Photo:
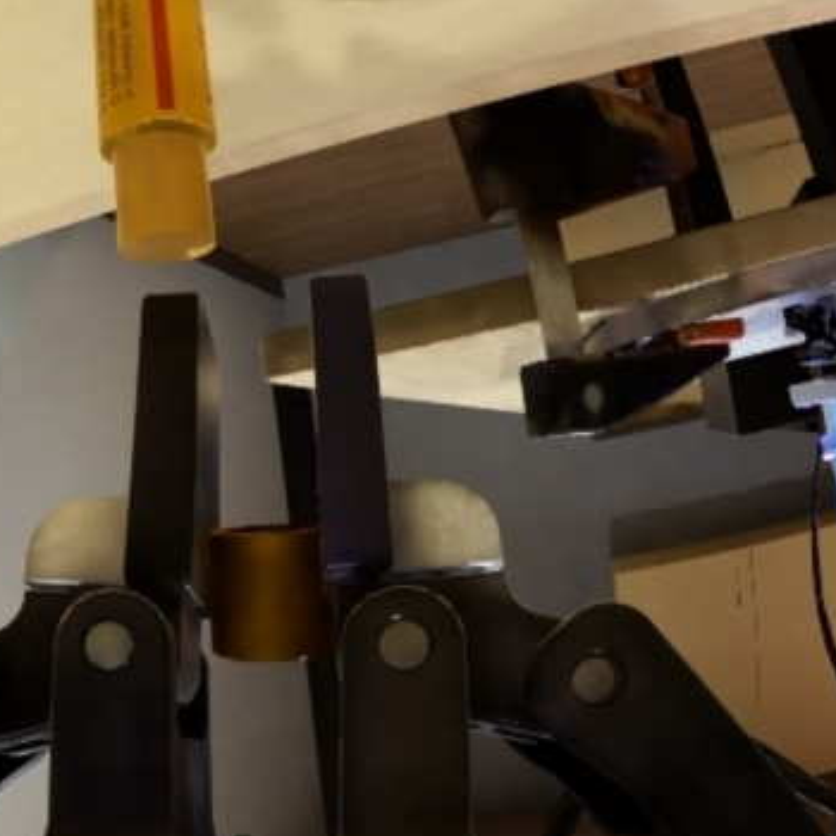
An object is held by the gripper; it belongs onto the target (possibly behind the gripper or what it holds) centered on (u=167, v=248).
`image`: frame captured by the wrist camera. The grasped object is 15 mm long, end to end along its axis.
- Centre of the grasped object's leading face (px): (269, 528)
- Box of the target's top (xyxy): [119, 232, 215, 263]
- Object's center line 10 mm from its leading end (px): (272, 607)
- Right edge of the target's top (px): (216, 243)
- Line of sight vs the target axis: 72°
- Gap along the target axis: 34.2 mm
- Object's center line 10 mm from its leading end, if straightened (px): (278, 607)
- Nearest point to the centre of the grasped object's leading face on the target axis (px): (198, 540)
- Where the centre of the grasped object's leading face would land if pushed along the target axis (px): (236, 260)
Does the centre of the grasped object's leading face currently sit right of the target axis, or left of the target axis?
Right
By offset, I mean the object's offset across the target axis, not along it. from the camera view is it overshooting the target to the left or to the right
to the right
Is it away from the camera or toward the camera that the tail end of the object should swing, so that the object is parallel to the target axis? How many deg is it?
0°
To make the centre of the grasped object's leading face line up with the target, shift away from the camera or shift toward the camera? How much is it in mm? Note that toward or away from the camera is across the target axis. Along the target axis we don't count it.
7.9 mm toward
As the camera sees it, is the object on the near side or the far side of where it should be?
the far side
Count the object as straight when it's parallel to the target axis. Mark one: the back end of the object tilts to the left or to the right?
left
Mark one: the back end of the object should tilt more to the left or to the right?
right
